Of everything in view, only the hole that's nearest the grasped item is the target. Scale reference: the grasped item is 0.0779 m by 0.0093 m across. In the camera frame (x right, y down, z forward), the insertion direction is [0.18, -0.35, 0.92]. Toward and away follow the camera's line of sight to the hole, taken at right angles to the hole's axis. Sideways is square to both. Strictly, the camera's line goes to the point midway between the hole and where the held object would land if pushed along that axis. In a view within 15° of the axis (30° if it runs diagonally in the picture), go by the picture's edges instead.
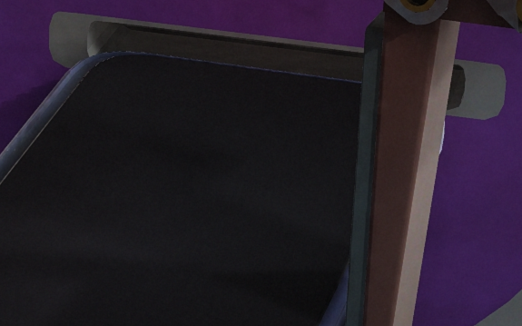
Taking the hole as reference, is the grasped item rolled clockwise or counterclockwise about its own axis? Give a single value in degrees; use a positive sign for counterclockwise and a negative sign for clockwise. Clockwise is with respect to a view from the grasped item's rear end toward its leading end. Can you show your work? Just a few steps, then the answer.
Across its leading end, its midline runs from (116, 63) to (425, 105)
Matched to the hole, that would run from (116, 60) to (424, 109)
So it's rolled about 1° counterclockwise
So: 1
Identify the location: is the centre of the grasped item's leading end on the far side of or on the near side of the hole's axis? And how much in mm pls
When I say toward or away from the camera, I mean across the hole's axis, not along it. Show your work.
Leading end at (268, 84), hole at (273, 65)
Gap along the axis ≈ 5.4 mm
Pushed straight in, it lands at (273, 75)
Its miss has a component of 8.9 px to the far side
Scale that way ≈ 4.51 px/mm
Offset = 8.9 / 4.51 = 2.0 mm
So: far side, 2.0 mm
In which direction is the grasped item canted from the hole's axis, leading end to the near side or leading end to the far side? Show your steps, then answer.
If it were straight, the grasped item would be seen about 23° from end-on
It's seen about 32° from end-on
Its rear end leans 32 - 23 = 9° to the far side, so its leading end points to the near side
So: near side
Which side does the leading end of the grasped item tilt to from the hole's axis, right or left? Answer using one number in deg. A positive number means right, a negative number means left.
1
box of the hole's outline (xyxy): [87, 20, 465, 107]
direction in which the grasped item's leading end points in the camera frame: [0.26, -0.46, 0.85]
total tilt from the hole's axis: 9 degrees
